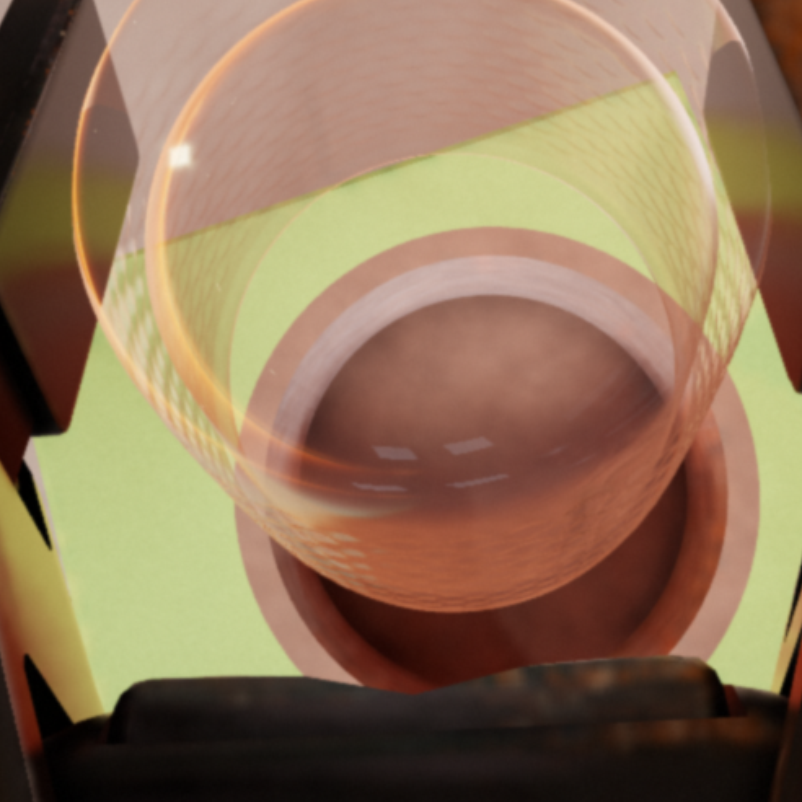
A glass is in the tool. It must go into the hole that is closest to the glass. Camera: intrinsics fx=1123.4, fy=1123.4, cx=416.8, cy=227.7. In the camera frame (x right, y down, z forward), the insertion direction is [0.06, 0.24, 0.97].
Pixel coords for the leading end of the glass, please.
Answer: (450, 361)
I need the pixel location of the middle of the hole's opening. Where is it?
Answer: (493, 481)
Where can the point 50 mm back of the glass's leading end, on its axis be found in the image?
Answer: (436, 279)
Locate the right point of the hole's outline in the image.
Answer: (727, 480)
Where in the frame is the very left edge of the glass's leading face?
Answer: (216, 363)
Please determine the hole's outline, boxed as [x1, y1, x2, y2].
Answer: [264, 256, 726, 729]
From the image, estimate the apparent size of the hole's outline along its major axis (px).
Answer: 476 px
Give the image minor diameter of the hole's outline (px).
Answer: 461 px
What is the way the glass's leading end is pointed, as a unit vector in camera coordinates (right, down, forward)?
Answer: [0.06, 0.31, 0.95]
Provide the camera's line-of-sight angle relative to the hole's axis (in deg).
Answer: 1.4°
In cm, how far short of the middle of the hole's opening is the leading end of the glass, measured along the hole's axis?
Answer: Hard to tell when looking along the axis: about 0.00 to 1.70 cm. A side view would help.
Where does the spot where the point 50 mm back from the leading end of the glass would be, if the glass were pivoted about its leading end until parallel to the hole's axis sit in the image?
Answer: (438, 309)
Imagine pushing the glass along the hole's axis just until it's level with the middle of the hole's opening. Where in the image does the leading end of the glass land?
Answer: (451, 370)
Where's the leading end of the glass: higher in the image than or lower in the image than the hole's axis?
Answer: higher
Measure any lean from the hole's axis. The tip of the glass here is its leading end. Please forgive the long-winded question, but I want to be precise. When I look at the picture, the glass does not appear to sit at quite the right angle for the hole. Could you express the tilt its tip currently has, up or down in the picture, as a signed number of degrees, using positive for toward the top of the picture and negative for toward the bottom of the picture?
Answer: -4.3°
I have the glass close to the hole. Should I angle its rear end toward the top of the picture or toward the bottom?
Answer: Bottom
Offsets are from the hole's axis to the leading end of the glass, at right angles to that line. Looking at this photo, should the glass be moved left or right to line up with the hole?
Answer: It should be moved right.
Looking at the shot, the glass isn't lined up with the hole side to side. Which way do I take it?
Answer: Right
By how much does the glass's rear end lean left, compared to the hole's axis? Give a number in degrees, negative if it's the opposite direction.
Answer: 0.3
